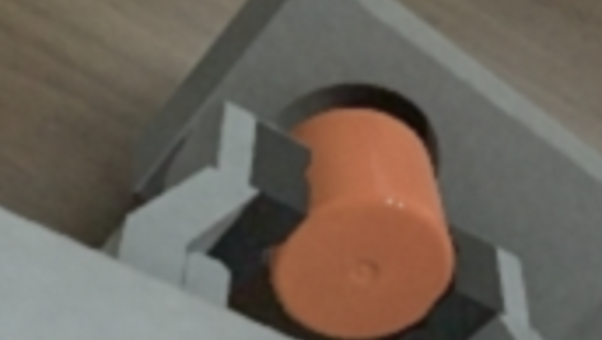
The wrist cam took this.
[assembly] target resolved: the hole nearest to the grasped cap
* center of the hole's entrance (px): (347, 167)
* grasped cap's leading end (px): (349, 179)
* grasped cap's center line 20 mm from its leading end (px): (361, 255)
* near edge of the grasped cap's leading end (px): (330, 110)
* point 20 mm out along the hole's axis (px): (366, 235)
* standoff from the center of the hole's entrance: 4.1 mm
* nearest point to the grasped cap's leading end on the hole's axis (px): (351, 180)
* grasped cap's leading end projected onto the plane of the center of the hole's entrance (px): (346, 166)
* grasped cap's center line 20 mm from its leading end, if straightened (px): (369, 250)

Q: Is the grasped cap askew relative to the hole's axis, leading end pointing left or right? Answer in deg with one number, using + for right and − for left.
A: 3.9

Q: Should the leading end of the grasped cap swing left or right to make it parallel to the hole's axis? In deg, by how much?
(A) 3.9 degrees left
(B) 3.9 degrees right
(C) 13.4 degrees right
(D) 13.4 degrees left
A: A
